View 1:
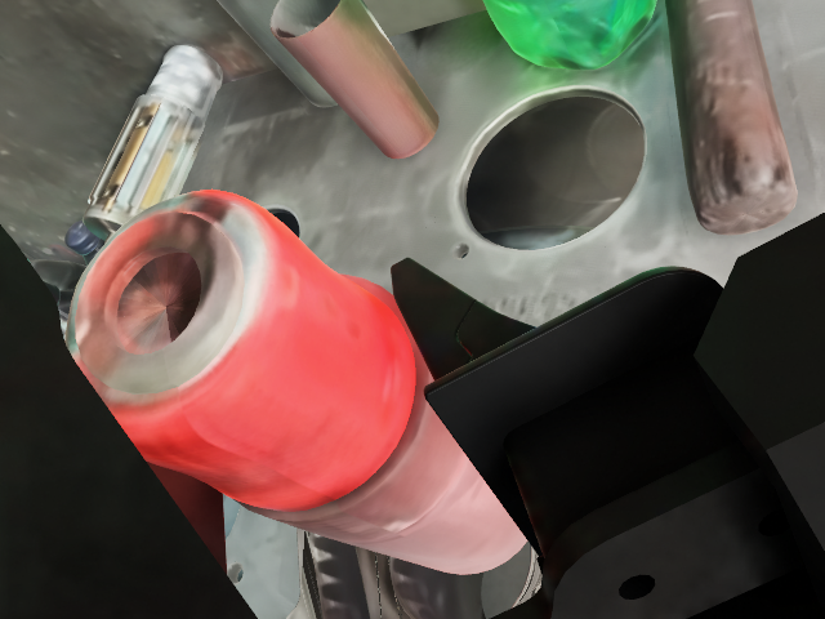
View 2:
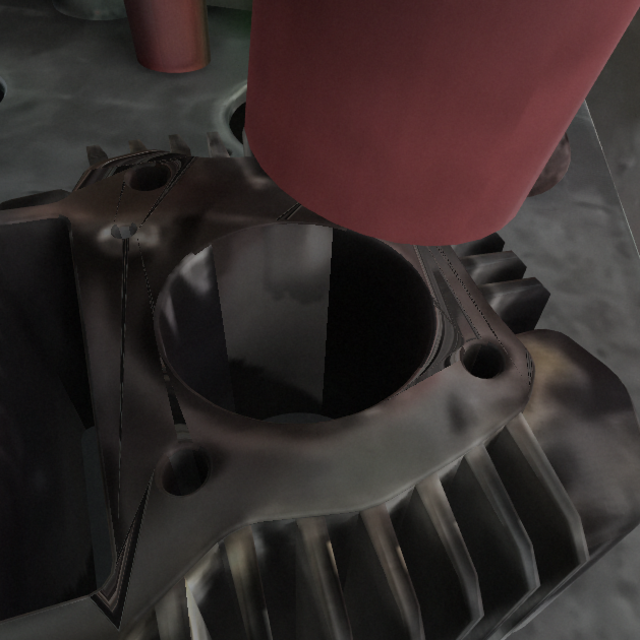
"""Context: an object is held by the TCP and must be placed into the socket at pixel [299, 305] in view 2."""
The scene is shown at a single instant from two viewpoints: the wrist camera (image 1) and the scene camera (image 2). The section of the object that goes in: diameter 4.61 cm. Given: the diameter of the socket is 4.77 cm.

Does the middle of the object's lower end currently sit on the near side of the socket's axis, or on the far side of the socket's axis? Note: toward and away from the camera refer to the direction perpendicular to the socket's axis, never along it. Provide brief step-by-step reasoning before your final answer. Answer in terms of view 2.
View 2: leading end at [391, 141], socket at [299, 305]
View 1: leading end at [464, 490], socket at [457, 553]
Let g be the gap along the axis, d the offset away from view 2's camera, and s the offset to the right in view 2
s ≈ 13.2 mm
In view 2 it looks 26.5 mm out along the axis: 0.69 g + 0.72 d - 0.07 s = 26.5
In view 1 it looks -16.8 mm across the axis (down is positive): -0.94 d - 0.33 s = -16.8
Solving: g = 25.9 mm, d = 13.2 mm
So: Far side
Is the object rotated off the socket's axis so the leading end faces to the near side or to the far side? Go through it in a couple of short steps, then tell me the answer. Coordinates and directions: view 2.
Leading end at [391, 141]
10 mm back along its center line: [409, 84]
If it were straight, that would be at [400, 80]
The difference has a component of 2.1 px to the near side
At about 3.12 px/mm, that's 2.1 / 3.12 = 0.7 mm
Its back end leans asin(0.7 / 10) = 4° that way, so its leading end points to the far side
So: Far side
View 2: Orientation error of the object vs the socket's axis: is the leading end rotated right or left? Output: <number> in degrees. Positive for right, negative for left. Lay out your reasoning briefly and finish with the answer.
Leading end at [391, 141]
10 mm back along its center line: [409, 84]
If it were straight, that would be at [400, 80]
The difference has a component of 9.6 px right
At about 6.77 px/mm, that's 9.6 / 6.77 = 1.4 mm
Its back end leans asin(1.4 / 10) = 8° that way, so its leading end points left
So: -8
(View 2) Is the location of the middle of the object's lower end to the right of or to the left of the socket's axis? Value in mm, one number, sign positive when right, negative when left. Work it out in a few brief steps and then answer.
Leading end at [391, 141], socket at [299, 305]
Gap along the axis ≈ 26.0 mm
Pushed straight in, it lands at [374, 262]
Its miss has a component of 71.3 px right
Scale that way ≈ 5.39 px/mm
Offset = 71.3 / 5.39 = 13.2 mm
So: 13.2
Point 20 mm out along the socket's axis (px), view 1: [428, 539]
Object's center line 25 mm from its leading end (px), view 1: [435, 471]
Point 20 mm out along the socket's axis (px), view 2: [300, 214]
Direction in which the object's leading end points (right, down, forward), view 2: [-0.24, 0.60, 0.77]
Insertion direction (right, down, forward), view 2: [-0.10, 0.66, 0.74]
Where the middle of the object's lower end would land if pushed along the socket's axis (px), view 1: [499, 511]
